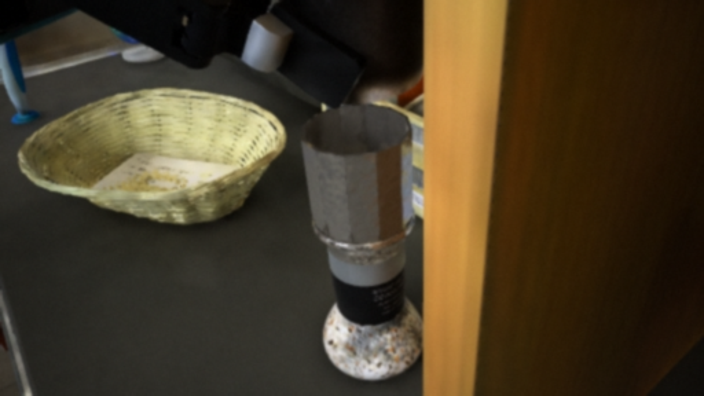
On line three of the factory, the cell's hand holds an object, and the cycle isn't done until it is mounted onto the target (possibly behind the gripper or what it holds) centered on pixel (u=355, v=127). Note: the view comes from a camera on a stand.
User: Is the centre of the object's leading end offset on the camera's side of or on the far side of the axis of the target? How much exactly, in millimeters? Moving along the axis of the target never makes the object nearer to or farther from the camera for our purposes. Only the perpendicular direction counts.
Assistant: 1.0 mm to the camera's side
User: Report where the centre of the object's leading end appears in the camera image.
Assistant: (361, 78)
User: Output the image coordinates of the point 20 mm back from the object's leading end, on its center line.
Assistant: (357, 31)
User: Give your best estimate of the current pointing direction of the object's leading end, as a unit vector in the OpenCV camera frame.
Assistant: [0.10, 0.81, 0.58]
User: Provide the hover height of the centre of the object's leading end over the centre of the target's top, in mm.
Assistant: 23.2
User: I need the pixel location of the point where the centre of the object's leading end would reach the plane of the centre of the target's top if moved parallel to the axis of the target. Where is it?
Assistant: (365, 127)
